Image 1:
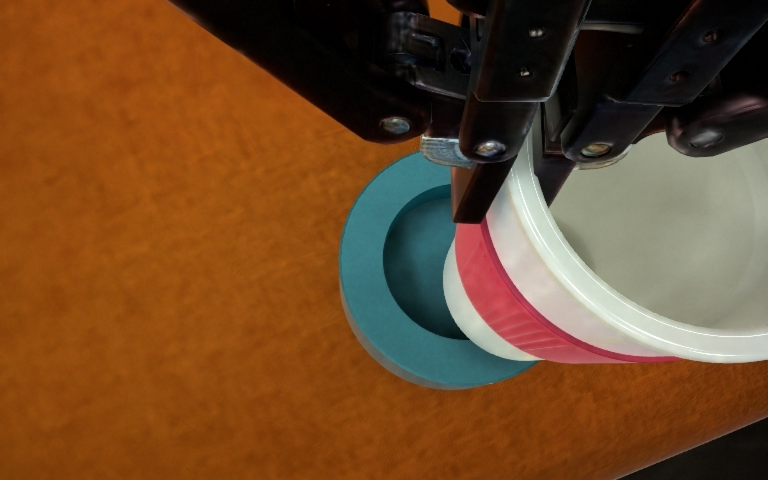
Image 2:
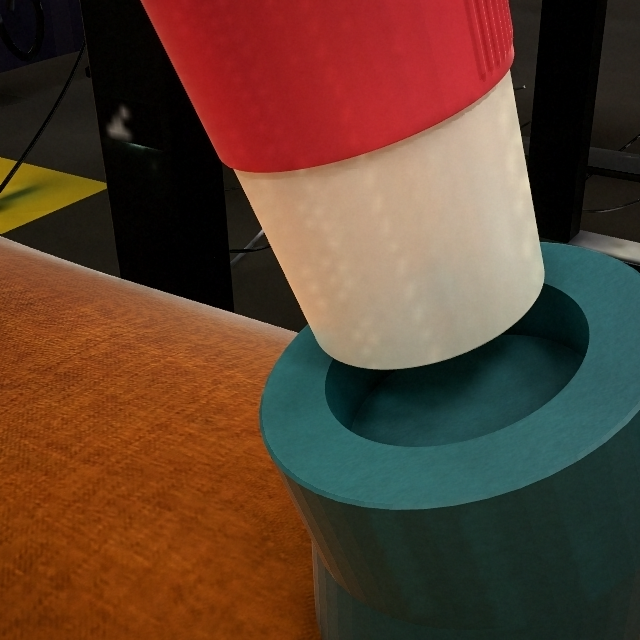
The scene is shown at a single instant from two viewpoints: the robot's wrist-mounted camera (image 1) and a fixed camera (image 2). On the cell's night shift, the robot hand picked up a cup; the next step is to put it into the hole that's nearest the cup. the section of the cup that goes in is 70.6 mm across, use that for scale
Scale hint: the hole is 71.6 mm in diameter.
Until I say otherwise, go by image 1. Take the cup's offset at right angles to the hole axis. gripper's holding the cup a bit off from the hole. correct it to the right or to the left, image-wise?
to the left
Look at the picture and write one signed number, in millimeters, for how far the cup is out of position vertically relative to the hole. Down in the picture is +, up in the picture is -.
+10.7 mm
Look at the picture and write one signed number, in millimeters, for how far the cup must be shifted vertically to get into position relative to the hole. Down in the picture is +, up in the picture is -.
-10.7 mm
